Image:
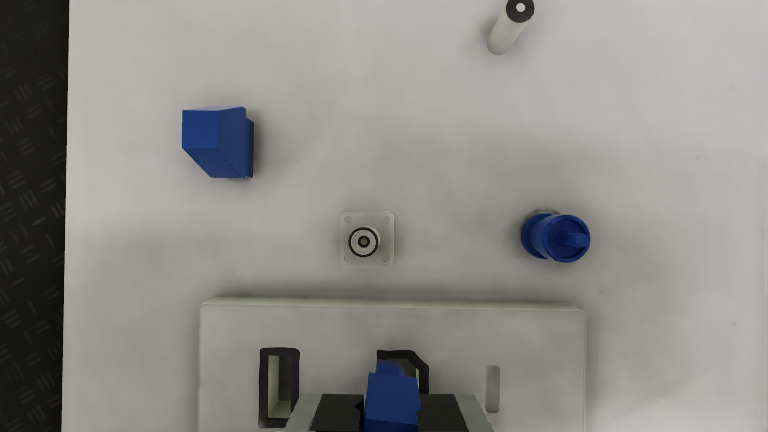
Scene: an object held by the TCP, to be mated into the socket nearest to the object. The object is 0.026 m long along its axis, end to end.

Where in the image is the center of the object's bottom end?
(387, 387)
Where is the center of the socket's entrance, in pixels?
(402, 389)
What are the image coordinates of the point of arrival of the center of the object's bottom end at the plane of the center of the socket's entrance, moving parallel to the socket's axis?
(387, 376)
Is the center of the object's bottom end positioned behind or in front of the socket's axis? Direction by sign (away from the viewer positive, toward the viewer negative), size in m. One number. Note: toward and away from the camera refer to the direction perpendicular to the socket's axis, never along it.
-0.004
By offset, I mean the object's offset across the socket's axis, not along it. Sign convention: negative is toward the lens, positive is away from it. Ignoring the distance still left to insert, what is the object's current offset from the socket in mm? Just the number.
-4
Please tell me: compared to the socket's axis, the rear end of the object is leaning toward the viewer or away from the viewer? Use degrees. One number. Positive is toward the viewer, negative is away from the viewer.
-8
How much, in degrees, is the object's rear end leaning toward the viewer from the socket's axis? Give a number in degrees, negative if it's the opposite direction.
-8
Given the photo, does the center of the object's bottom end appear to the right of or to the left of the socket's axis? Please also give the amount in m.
left, 0.004 m
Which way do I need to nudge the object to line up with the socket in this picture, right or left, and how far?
Right, 4 mm
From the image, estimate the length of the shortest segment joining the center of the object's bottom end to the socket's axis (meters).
0.006 m
